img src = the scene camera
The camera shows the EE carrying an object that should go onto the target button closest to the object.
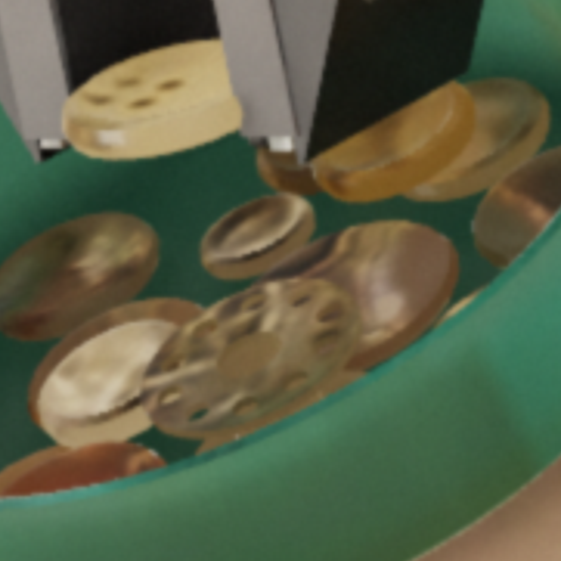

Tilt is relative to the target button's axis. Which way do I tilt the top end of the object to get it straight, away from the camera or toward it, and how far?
Toward the camera, 8 degrees

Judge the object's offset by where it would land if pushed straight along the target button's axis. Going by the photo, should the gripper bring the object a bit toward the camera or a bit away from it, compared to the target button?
A bit away from the camera, 7 mm.

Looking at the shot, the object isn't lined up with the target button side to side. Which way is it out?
Left

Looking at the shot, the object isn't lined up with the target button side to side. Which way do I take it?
Right

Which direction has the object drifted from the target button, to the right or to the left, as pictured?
It has drifted to the left.

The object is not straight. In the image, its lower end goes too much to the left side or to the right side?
left

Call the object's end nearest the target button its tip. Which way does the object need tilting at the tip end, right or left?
Right

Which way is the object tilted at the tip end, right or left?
Left
